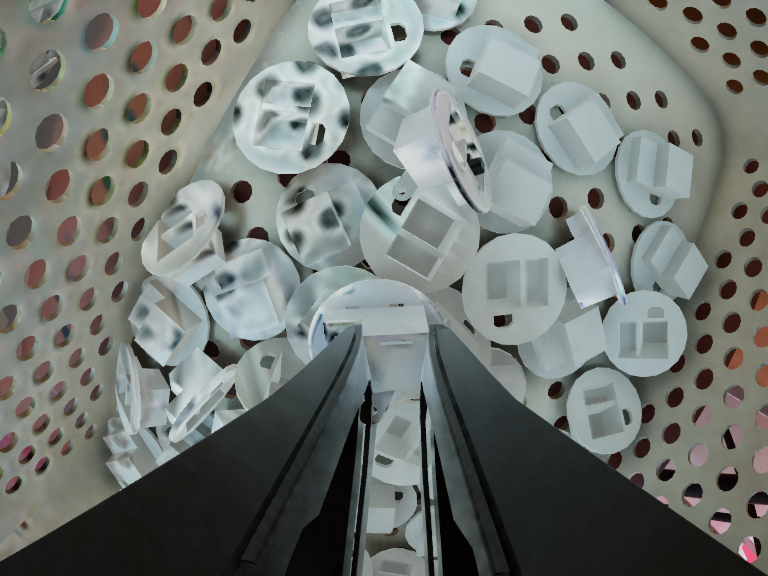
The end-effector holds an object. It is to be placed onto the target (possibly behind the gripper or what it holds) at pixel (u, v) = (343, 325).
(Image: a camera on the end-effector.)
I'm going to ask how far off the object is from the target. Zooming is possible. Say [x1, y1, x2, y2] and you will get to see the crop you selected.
[200, 150, 510, 460]
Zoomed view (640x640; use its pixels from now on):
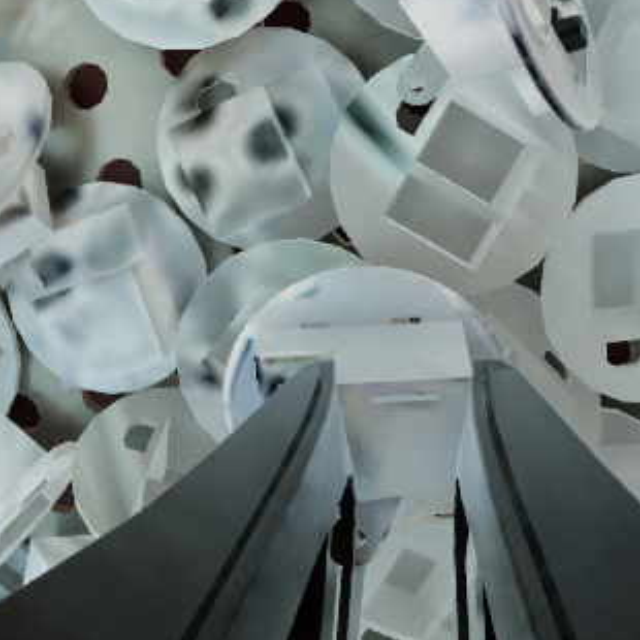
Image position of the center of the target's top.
(295, 361)
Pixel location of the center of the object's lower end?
(366, 395)
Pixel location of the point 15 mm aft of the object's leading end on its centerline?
(368, 465)
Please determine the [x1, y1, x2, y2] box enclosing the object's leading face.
[227, 263, 505, 506]
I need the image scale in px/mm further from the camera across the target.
7.0
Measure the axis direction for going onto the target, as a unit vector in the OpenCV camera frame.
[-0.03, -0.19, 0.98]
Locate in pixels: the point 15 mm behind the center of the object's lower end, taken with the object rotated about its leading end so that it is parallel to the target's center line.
(369, 443)
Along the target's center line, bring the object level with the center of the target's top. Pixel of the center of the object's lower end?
(365, 361)
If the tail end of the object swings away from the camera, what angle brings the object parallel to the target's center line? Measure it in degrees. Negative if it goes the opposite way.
-9.7
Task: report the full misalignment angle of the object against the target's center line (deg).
9.7
